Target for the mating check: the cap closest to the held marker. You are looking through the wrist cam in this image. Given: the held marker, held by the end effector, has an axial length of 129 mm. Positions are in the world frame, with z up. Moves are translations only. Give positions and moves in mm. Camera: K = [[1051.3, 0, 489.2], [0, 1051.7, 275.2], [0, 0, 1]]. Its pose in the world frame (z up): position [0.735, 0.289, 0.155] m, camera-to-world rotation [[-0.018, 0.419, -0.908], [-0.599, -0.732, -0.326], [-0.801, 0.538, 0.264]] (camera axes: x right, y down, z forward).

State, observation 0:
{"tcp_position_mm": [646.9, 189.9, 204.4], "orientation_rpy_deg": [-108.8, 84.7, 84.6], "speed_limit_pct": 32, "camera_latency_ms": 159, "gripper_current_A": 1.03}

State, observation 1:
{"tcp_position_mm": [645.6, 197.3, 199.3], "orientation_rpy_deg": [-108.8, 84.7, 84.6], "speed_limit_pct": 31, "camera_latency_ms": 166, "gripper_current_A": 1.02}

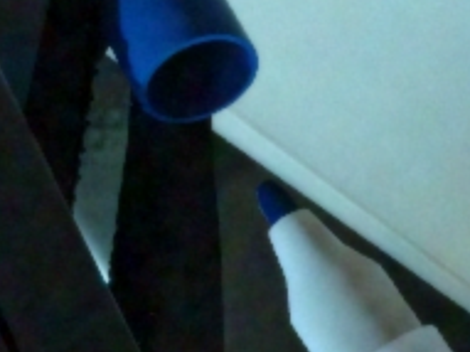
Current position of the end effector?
[645.6, 197.3, 199.3]
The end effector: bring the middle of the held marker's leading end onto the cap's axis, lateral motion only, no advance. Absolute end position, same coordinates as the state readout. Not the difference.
[651.5, 202.4, 196.4]
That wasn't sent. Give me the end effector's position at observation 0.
[646.9, 189.9, 204.4]
